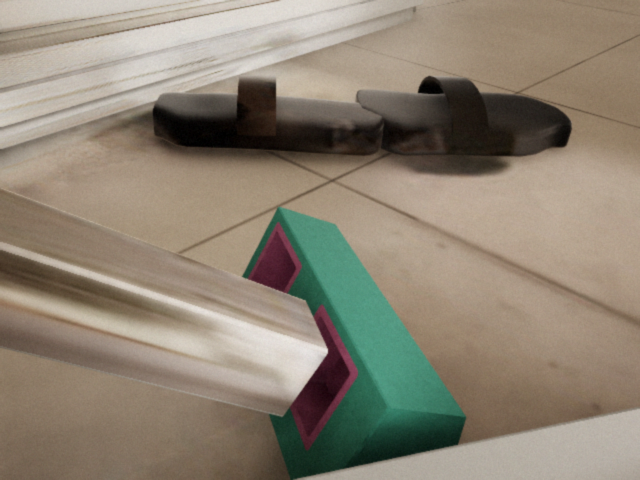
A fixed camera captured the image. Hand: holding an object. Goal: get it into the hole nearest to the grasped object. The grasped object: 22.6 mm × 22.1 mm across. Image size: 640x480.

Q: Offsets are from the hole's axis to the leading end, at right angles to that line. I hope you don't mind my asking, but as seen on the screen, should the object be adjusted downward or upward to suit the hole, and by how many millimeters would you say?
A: Downward, 3.9 mm
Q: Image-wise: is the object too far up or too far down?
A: Too far up
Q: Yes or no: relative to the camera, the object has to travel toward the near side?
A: No
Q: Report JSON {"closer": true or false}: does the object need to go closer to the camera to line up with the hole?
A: {"closer": false}
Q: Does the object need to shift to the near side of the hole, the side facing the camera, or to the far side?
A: far
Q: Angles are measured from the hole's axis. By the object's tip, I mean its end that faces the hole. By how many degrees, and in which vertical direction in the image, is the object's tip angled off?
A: 7° down
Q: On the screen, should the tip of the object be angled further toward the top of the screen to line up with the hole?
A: Yes
